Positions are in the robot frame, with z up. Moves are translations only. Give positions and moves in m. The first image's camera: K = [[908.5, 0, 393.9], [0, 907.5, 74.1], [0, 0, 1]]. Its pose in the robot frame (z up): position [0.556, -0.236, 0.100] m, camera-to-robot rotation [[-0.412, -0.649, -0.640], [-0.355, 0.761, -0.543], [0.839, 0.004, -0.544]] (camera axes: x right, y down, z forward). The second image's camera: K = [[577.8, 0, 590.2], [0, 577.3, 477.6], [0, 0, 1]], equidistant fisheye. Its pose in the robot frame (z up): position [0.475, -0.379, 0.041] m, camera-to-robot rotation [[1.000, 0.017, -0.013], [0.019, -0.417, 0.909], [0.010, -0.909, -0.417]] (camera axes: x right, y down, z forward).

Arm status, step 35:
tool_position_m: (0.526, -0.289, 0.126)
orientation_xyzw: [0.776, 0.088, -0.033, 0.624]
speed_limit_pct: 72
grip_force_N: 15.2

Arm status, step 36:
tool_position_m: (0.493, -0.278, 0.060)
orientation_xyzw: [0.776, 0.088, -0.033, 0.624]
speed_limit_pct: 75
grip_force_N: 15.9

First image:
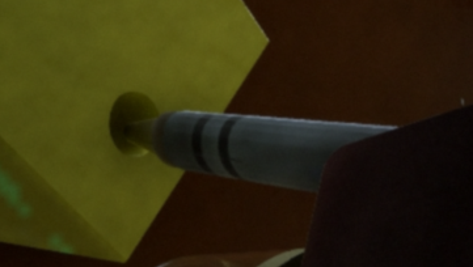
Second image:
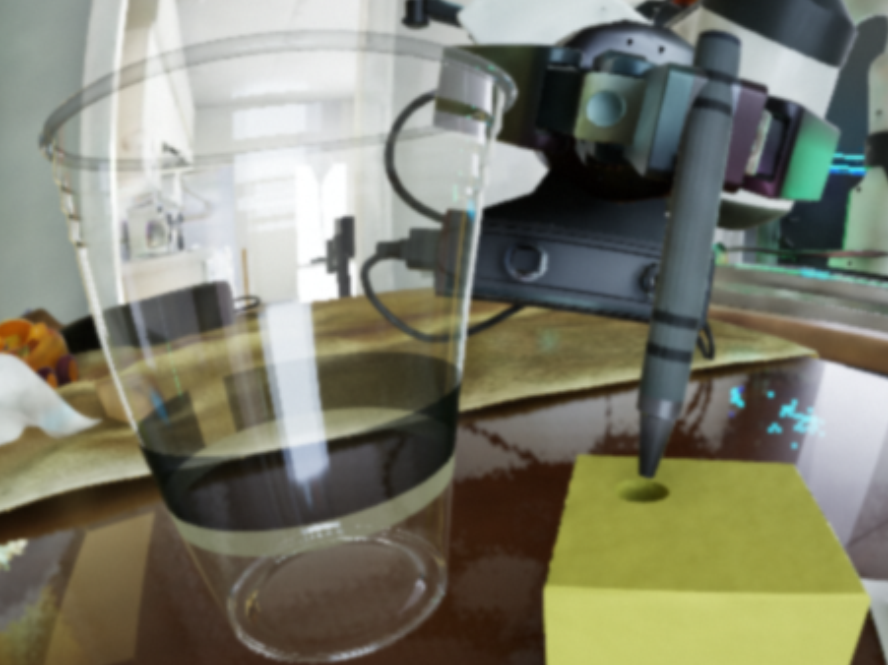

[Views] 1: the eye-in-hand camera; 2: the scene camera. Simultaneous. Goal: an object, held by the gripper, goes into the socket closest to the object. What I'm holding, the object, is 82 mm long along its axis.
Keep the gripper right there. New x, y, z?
(0.493, -0.278, 0.060)

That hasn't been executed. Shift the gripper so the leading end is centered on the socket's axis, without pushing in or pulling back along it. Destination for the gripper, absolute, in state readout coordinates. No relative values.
(0.492, -0.280, 0.060)

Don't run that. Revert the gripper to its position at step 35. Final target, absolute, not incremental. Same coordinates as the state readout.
(0.526, -0.289, 0.126)
